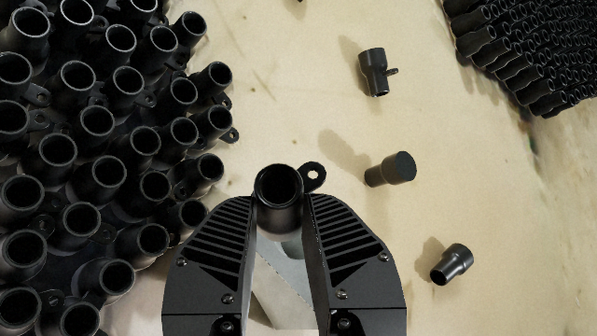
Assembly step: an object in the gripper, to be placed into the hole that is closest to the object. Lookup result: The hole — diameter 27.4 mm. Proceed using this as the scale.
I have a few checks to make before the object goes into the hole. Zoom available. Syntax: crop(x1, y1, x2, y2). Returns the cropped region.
crop(230, 170, 380, 320)
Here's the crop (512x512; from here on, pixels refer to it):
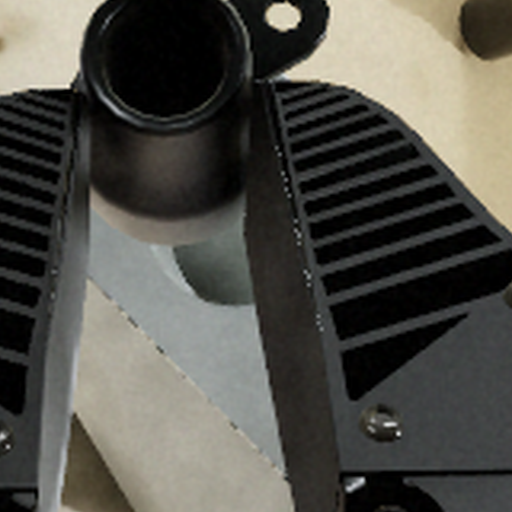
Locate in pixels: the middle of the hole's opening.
(235, 215)
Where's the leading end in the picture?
(172, 147)
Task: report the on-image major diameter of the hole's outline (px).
181 px
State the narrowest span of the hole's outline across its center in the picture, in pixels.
175 px
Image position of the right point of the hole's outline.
(325, 214)
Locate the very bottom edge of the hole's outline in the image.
(235, 307)
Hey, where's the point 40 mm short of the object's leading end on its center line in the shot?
(164, 56)
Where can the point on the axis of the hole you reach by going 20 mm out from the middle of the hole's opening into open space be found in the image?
(217, 198)
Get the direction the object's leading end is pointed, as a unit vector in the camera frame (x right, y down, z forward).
[-0.01, 0.34, 0.94]
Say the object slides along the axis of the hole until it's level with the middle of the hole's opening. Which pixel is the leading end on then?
(215, 189)
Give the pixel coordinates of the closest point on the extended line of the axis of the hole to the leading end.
(195, 177)
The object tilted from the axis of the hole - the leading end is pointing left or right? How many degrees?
left, 8°
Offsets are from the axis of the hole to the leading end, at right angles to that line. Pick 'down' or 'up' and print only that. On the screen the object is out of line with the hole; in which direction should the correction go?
down
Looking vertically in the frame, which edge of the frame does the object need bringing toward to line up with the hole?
The bottom edge
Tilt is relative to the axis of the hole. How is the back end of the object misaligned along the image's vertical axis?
Tilted up
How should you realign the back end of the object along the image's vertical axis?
Tilt it down
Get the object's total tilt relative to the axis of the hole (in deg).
10°
